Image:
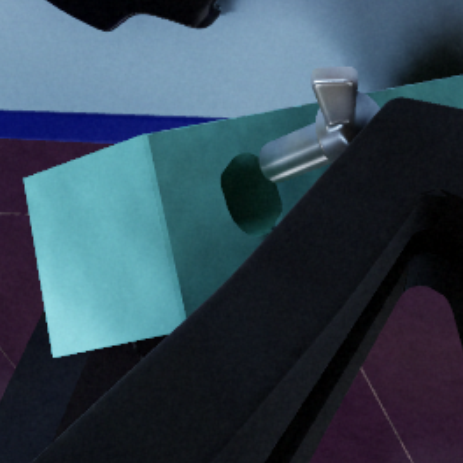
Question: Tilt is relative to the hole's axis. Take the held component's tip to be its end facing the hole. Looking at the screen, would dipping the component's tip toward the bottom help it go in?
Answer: No

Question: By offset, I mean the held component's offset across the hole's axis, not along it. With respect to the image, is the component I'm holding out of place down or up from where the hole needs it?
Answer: up

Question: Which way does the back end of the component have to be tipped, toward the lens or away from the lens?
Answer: Away from the lens

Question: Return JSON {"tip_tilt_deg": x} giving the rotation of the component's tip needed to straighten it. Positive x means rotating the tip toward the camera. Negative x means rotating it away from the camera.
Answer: {"tip_tilt_deg": 4}
